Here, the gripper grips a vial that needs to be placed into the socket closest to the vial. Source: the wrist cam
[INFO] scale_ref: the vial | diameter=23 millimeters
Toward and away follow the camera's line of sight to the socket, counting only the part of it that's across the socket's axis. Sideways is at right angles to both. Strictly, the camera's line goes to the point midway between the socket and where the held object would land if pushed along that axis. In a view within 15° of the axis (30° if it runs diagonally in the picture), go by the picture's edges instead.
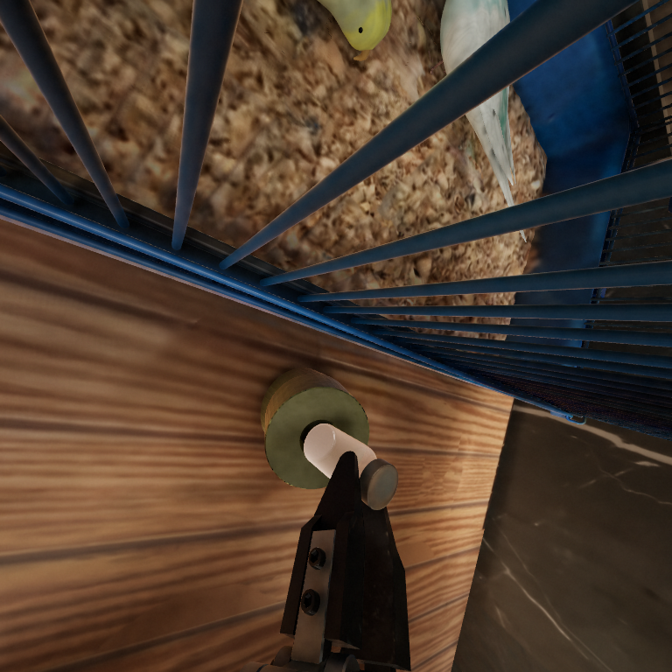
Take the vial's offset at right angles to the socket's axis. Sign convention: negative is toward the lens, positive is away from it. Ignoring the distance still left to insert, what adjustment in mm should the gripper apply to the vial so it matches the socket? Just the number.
1.7
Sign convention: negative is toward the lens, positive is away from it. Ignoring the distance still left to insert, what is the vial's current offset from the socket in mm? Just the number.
-1.7
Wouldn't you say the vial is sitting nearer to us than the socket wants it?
Yes
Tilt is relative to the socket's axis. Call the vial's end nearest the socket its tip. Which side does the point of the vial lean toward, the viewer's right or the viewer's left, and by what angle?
The viewer's left, 21°
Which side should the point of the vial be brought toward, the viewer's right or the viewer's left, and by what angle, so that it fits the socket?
The viewer's right, 21°
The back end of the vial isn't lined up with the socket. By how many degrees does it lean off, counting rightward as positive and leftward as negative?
+21°
